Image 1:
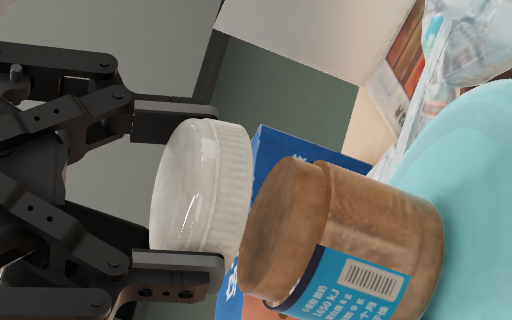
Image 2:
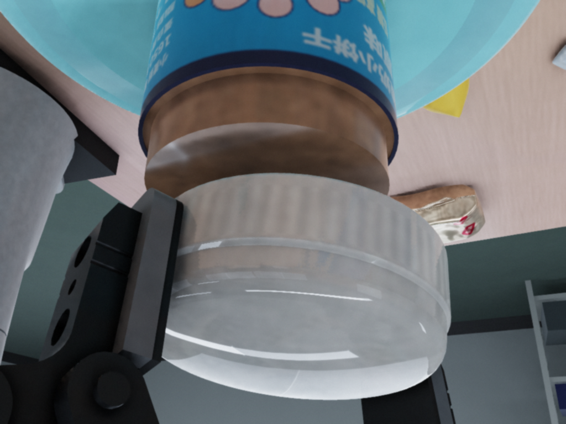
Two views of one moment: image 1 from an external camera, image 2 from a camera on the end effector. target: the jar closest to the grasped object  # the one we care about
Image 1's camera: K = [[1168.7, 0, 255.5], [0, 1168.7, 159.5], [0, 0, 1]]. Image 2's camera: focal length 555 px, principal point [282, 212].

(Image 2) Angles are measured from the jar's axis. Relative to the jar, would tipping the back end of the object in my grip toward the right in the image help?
Yes
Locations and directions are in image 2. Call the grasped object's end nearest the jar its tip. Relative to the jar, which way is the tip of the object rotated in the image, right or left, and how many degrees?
Right, 5.6 degrees
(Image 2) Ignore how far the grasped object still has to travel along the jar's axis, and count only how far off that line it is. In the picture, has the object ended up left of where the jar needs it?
No
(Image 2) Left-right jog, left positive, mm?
7.8 mm
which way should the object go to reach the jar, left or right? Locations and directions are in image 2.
left
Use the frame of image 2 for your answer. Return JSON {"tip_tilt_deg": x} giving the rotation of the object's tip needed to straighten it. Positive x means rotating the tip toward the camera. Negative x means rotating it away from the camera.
{"tip_tilt_deg": 7.6}
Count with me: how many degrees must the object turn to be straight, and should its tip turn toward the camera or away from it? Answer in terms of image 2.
7.6 degrees, toward the camera.
